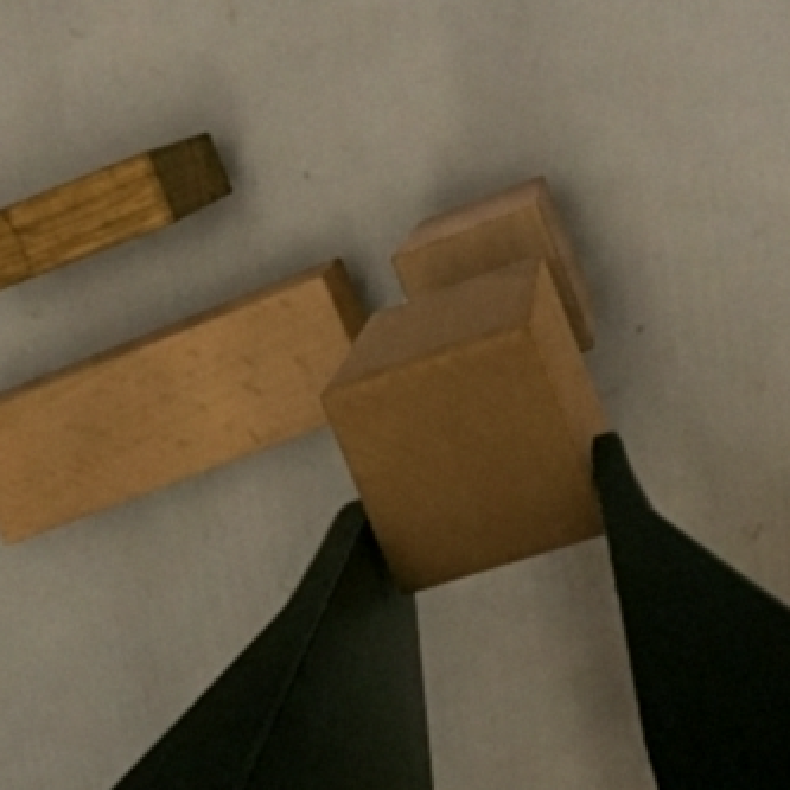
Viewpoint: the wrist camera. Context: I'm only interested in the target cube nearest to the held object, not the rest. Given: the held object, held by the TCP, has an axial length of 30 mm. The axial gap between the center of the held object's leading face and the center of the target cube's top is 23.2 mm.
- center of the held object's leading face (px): [488, 367]
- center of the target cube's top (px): [491, 303]
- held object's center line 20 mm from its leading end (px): [473, 427]
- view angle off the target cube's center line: 19 deg
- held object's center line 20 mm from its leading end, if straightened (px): [474, 422]
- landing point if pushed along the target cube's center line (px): [501, 319]

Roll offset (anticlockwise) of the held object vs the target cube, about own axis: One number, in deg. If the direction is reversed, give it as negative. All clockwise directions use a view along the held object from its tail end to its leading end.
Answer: -1

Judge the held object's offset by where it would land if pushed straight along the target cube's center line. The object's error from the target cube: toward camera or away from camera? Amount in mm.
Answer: Away from camera, 2.3 mm.

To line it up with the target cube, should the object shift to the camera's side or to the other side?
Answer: the camera's side

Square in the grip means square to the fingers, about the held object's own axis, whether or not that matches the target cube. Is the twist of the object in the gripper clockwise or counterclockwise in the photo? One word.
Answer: counterclockwise

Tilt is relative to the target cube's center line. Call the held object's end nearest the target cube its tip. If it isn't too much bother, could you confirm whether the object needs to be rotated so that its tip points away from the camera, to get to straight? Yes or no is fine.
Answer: Yes
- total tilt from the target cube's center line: 2 deg
